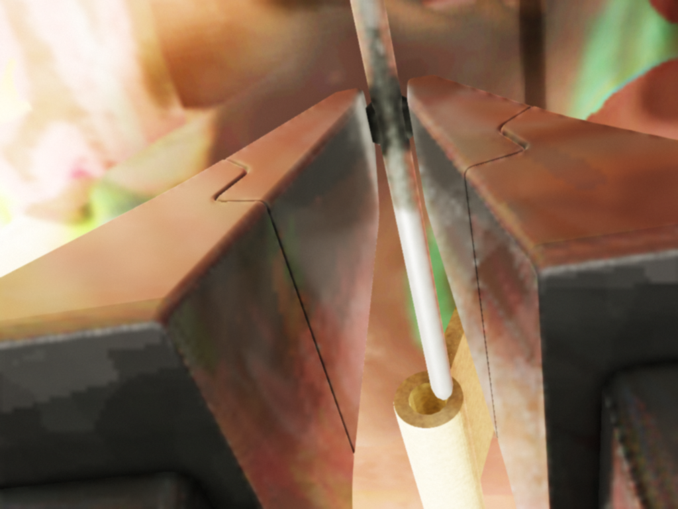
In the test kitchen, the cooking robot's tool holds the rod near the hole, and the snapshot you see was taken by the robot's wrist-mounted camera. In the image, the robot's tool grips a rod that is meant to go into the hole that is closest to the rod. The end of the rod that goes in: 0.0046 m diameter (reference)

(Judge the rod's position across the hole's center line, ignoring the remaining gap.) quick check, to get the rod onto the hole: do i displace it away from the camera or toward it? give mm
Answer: away from the camera, 2 mm
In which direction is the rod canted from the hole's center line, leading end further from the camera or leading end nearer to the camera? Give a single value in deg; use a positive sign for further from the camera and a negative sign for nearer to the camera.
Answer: -1
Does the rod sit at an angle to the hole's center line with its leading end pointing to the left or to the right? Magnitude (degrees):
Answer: 1° left
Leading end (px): (444, 396)
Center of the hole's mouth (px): (428, 398)
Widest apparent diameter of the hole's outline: 39 px
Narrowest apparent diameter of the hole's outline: 31 px
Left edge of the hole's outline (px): (408, 402)
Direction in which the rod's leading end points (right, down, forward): [0.21, 0.74, 0.64]
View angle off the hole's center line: 37°
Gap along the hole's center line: 2 mm
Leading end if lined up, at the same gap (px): (426, 392)
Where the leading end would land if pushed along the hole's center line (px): (445, 403)
